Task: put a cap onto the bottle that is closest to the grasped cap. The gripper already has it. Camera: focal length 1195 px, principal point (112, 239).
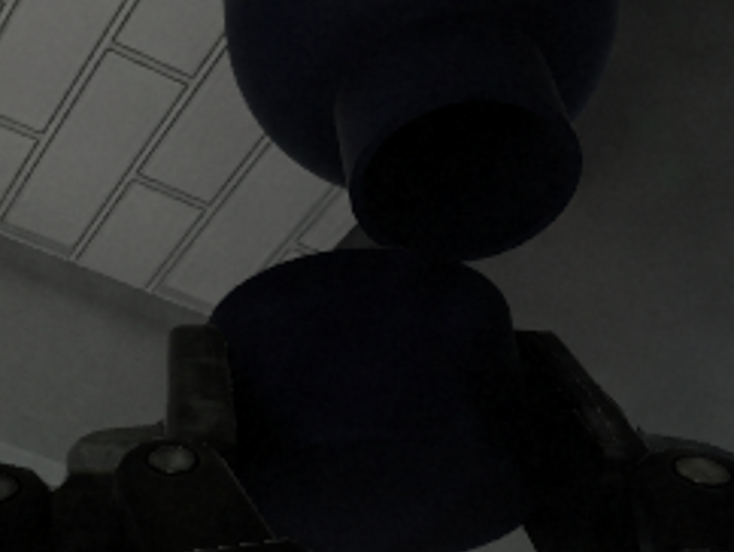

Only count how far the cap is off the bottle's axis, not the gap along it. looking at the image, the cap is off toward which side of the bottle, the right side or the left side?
the left side
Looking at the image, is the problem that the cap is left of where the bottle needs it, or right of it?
It's left of it.
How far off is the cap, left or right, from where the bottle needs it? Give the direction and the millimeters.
20 mm left
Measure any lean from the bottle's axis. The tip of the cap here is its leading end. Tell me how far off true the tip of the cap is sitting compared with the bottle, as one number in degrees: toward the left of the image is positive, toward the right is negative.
-4°
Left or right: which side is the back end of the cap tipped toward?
Left
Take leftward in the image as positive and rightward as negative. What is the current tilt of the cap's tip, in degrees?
-4°
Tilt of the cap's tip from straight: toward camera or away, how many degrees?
Toward, 11°
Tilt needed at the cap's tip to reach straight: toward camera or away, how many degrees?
Away, 11°
